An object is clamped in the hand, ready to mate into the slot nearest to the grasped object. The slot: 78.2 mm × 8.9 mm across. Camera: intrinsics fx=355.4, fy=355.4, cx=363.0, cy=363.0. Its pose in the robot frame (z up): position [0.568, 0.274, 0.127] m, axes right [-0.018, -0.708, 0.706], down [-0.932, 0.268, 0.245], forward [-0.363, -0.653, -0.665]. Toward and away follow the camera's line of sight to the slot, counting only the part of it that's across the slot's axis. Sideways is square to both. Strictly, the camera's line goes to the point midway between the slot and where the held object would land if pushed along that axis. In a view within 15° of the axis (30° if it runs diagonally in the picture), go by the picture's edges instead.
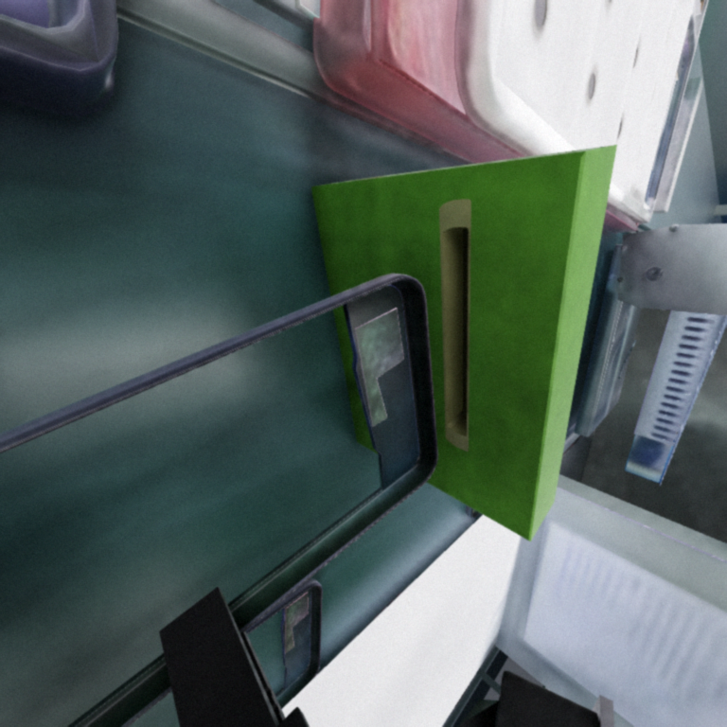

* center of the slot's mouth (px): (455, 345)
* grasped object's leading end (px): (425, 382)
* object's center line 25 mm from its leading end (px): (364, 421)
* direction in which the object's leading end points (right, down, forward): [0.78, -0.43, 0.45]
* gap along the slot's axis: 19.7 mm
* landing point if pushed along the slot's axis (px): (458, 357)

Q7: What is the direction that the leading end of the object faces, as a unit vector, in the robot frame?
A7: [0.22, -0.96, 0.15]

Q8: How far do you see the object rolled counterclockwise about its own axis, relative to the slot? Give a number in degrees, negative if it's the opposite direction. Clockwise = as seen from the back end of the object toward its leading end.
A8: -1

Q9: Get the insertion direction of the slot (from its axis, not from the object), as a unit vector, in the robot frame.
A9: [0.16, -0.99, 0.00]

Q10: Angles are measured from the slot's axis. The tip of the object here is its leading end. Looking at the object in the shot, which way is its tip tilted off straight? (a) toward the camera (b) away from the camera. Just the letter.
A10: a

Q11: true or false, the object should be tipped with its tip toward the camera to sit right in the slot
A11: false

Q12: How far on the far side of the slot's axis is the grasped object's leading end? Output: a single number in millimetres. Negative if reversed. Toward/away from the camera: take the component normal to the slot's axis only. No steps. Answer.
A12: 2.4

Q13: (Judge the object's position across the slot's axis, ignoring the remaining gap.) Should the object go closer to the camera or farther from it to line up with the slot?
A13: Closer
